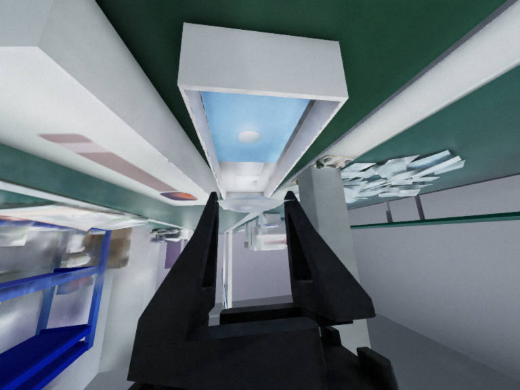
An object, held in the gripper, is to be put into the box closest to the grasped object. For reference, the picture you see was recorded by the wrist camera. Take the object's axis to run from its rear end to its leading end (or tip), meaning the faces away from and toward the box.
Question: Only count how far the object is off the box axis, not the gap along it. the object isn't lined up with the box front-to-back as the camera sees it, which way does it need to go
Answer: back, away from the camera
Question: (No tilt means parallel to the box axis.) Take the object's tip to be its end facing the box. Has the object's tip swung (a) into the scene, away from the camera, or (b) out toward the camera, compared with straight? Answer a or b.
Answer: b
